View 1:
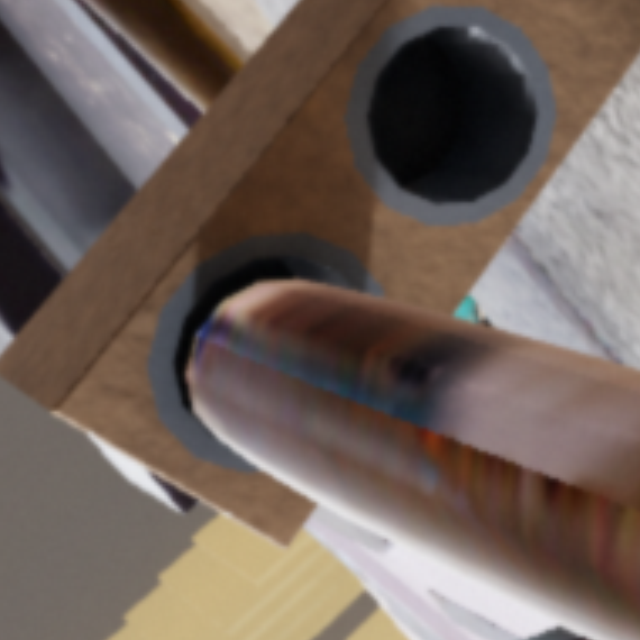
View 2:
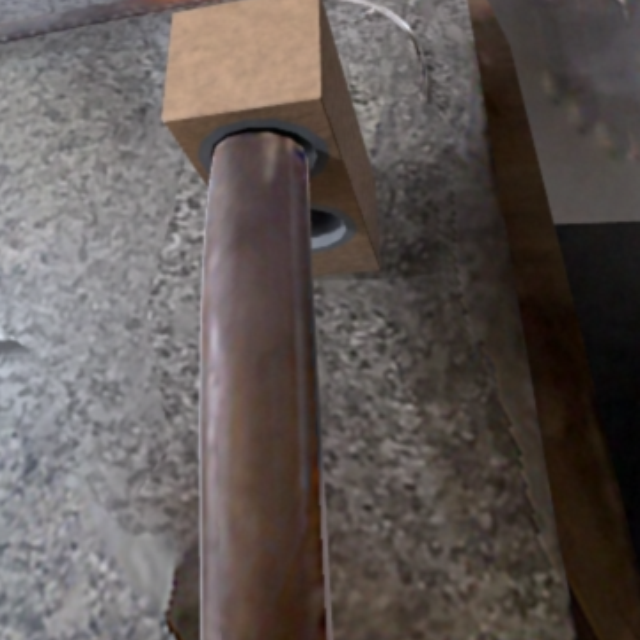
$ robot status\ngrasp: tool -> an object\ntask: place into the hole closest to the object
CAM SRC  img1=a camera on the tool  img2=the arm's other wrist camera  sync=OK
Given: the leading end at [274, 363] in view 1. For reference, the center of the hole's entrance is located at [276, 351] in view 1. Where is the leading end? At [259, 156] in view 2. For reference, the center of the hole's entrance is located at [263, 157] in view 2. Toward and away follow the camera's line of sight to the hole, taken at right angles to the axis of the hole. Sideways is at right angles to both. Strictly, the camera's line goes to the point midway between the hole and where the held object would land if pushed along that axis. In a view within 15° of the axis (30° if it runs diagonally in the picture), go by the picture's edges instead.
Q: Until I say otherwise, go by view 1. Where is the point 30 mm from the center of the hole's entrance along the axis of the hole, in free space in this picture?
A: [356, 386]
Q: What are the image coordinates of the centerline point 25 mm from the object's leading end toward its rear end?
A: [339, 390]
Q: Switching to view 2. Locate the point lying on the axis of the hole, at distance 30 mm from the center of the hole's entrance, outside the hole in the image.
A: [261, 256]
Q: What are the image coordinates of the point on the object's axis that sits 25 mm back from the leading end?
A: [258, 239]
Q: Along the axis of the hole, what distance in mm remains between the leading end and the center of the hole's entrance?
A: 0.8 mm
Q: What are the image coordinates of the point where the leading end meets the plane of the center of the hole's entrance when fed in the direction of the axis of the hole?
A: [260, 154]
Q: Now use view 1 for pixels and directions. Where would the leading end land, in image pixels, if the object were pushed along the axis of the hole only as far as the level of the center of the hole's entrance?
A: [272, 362]
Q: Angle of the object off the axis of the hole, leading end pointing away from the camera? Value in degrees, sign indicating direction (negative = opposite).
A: 0
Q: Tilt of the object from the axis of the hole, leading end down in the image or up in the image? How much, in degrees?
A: 0°
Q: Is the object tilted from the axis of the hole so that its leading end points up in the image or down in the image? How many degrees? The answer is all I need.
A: 0°
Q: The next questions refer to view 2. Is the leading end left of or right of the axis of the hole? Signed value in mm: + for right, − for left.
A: -1.0
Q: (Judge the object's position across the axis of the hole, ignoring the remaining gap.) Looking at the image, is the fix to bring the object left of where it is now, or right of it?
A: The fix is to bring it right.
